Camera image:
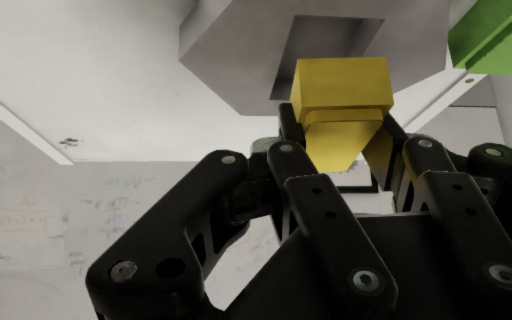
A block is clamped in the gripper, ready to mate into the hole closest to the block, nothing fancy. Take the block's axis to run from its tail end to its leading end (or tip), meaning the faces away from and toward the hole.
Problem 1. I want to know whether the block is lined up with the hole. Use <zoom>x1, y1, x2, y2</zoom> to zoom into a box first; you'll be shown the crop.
<zoom>190, 0, 450, 260</zoom>
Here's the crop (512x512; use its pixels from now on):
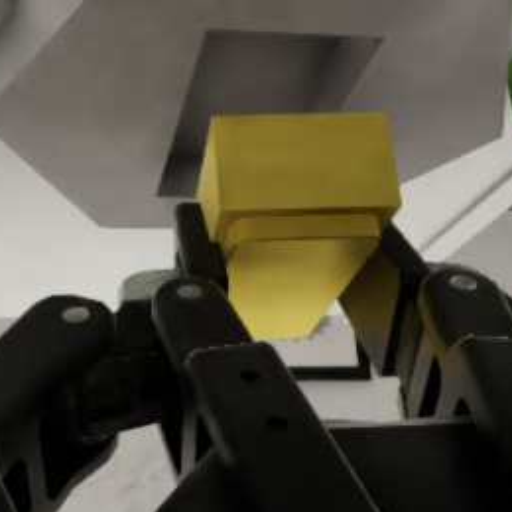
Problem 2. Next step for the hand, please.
Turn the block 6° clockwise, as seen from its tail end. Move the block 2.1 mm left and 5.5 mm away from the camera. Then push it straight in.
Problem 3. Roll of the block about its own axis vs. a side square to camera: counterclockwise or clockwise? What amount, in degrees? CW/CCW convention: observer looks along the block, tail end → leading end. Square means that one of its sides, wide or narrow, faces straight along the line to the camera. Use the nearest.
13° clockwise
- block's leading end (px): [266, 198]
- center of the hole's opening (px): [250, 130]
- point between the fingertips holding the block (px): [268, 238]
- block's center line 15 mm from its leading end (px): [273, 260]
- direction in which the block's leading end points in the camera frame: [-0.03, -0.94, 0.33]
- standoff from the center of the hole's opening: 21.1 mm
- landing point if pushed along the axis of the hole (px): [258, 116]
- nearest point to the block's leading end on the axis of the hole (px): [258, 210]
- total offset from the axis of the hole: 5.9 mm
